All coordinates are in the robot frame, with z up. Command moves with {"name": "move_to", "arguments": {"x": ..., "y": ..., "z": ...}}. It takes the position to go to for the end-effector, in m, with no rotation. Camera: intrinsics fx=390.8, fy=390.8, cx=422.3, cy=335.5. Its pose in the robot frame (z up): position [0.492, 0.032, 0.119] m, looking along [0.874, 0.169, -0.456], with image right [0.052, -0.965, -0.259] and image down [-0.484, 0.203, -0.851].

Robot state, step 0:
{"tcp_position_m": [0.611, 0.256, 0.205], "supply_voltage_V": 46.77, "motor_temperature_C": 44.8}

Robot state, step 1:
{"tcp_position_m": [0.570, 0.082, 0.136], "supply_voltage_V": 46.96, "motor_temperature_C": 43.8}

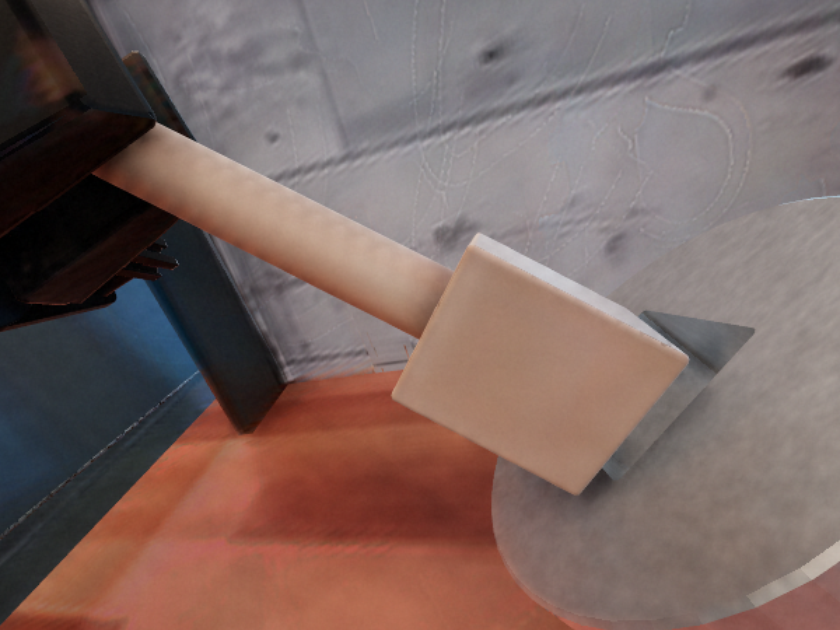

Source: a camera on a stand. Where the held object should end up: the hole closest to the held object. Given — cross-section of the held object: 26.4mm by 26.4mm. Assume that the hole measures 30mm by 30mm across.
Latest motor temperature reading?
43.8 C

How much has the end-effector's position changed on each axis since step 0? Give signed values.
[-0.041, -0.174, -0.069]

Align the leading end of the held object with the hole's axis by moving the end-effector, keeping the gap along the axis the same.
{"name": "move_to", "arguments": {"x": 0.576, "y": 0.079, "z": 0.137}}

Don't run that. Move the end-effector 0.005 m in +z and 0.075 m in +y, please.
{"name": "move_to", "arguments": {"x": 0.570, "y": 0.157, "z": 0.141}}
